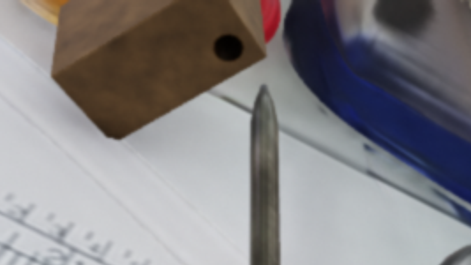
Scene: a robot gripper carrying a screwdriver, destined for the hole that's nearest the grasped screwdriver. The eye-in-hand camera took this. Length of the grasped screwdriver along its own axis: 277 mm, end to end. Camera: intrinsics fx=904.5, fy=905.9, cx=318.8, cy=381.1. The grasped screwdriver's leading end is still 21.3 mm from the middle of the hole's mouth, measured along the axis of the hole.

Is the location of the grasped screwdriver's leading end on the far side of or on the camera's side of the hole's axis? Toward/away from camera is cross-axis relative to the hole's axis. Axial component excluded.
Camera's side

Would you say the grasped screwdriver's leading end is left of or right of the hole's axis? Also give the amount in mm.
7.6 mm right

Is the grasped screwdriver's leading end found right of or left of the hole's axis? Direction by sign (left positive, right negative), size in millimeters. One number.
-7.6

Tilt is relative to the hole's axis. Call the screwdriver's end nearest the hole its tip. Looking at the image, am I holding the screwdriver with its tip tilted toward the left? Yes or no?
No

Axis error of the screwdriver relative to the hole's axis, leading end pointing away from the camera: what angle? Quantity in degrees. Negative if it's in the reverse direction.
-9

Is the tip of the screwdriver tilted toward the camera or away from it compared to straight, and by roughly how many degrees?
Toward the camera, 9°

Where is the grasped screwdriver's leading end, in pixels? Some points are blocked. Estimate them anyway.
(264, 86)

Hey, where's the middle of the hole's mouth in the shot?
(228, 48)

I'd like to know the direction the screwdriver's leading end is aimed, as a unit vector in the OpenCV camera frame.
[-0.02, -0.87, 0.48]

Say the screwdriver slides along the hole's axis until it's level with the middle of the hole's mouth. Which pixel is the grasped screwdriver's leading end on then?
(258, 36)

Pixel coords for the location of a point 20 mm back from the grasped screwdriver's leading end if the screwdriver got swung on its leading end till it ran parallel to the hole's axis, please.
(270, 139)
